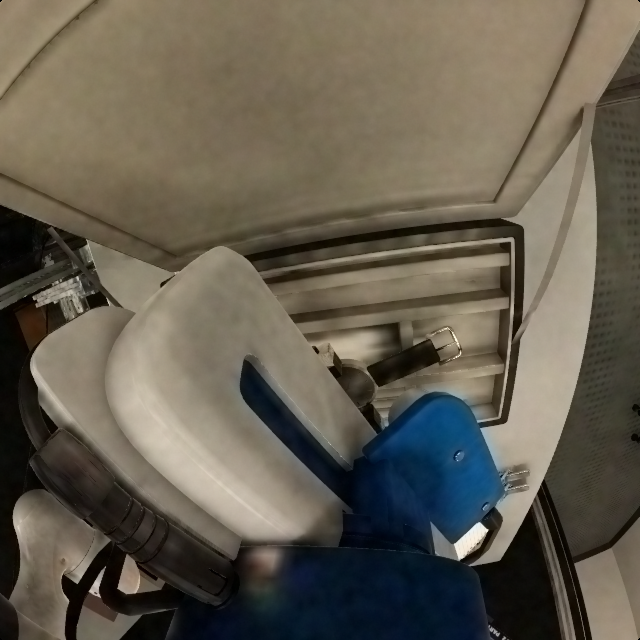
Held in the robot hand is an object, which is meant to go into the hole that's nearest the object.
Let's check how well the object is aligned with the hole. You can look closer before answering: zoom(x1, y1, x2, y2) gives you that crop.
zoom(280, 260, 460, 440)
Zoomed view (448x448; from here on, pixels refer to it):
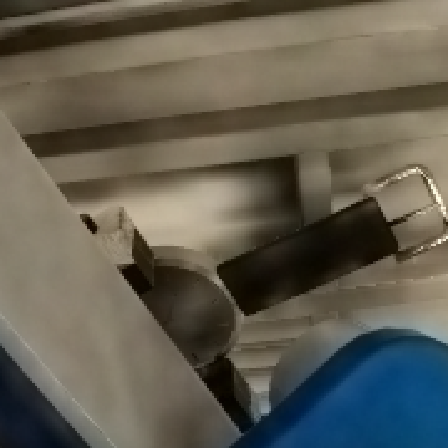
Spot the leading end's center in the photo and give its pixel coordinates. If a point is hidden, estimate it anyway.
x=172, y=301
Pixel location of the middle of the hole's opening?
x=180, y=241
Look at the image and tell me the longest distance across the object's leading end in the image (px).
138
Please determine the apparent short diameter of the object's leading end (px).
109
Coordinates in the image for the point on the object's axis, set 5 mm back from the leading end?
x=169, y=313
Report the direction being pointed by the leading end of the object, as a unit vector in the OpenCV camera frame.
[0.19, -0.43, 0.88]
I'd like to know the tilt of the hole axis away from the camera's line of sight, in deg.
32
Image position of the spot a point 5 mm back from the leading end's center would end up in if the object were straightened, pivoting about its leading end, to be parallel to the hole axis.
x=170, y=313
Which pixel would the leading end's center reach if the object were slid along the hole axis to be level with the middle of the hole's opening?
x=179, y=234
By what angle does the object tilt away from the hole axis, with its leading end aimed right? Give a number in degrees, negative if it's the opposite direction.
2
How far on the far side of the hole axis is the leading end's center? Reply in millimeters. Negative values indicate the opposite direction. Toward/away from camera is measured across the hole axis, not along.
-2.2
